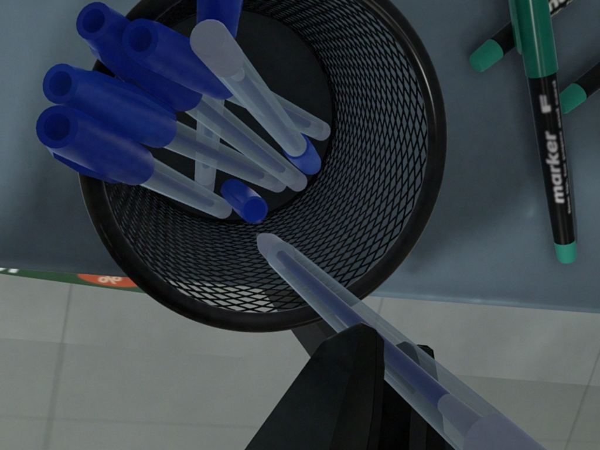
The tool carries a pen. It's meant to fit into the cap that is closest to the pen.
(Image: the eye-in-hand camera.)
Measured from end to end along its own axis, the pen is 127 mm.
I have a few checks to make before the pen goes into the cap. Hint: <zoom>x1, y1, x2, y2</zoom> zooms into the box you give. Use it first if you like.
<zoom>190, 170, 300, 280</zoom>
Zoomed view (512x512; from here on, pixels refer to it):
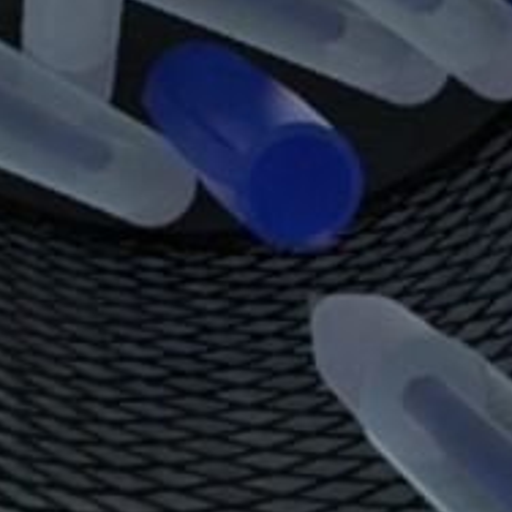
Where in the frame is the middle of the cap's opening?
[299, 186]
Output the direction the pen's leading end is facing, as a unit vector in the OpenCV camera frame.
[-0.31, -0.21, 0.93]
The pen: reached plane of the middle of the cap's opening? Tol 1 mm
no
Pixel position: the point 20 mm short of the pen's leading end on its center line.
[401, 378]
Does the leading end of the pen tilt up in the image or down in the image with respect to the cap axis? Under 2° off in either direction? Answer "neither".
neither
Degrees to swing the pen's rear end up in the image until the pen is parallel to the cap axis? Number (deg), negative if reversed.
-1
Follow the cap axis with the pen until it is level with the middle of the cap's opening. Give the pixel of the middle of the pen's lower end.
[226, 205]
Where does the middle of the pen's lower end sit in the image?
[311, 298]
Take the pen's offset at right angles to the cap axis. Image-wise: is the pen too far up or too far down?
Too far down
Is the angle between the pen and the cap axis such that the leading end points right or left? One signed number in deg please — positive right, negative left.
-1
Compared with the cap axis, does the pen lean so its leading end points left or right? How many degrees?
1° left
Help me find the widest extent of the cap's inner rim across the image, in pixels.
106
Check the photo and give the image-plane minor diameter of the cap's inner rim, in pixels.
100
